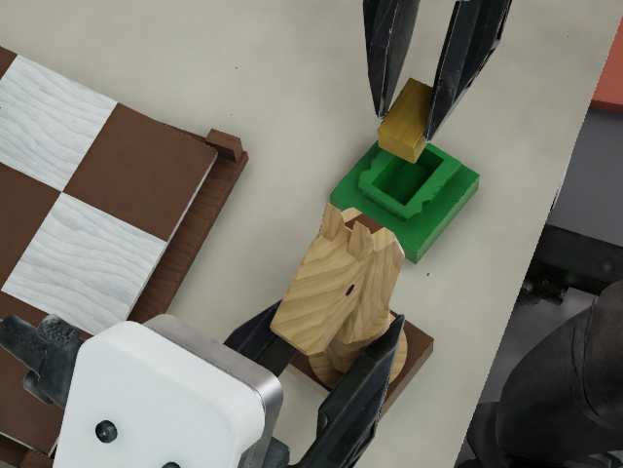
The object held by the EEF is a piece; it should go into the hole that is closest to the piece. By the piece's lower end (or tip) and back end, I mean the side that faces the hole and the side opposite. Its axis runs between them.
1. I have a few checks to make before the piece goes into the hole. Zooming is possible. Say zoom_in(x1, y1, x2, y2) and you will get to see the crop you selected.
zoom_in(310, 30, 520, 240)
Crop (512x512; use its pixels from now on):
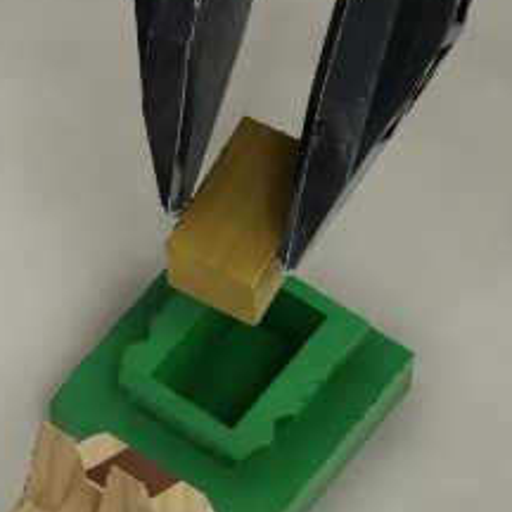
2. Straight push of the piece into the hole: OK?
Not yet. Tilt the piece's back end 2° right and 7° to the far side, pivoting on its lower end. Twist it 7° clockwise, as seen from its back end. Move the piece 1.6 mm left. Then push it straight in.
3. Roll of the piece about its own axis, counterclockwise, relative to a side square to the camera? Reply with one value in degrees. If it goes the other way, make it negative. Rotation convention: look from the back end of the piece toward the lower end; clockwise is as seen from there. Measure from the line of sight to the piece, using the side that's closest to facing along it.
-32
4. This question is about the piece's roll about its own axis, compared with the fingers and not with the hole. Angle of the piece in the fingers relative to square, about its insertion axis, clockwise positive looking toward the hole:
+8°
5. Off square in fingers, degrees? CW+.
+8°
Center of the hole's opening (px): (238, 345)
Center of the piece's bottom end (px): (251, 241)
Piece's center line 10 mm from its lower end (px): (249, 211)
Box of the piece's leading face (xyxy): [166, 155, 336, 329]
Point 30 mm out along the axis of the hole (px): (240, 246)
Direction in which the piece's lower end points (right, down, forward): [0.12, 0.35, 0.93]
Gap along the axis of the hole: 32.4 mm
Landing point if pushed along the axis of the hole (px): (248, 348)
